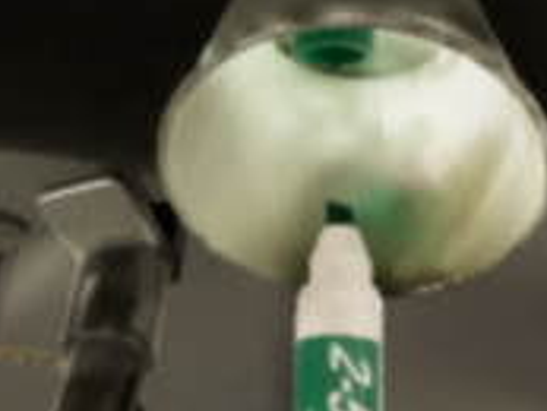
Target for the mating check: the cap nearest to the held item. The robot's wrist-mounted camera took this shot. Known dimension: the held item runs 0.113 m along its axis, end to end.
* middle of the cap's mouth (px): (334, 55)
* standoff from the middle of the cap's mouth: 0.0297 m
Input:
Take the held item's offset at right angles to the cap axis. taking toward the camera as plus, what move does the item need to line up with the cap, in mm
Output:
+7.1 mm
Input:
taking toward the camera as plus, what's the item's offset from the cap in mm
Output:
-7.1 mm
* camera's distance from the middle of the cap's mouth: 18.7 cm
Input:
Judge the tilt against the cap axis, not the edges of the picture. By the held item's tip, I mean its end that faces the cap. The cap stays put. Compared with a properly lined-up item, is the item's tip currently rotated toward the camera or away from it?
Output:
The tip is rotated 12.9° away from the camera.
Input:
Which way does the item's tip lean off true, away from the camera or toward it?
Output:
Away
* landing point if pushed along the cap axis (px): (334, 66)
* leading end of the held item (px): (337, 201)
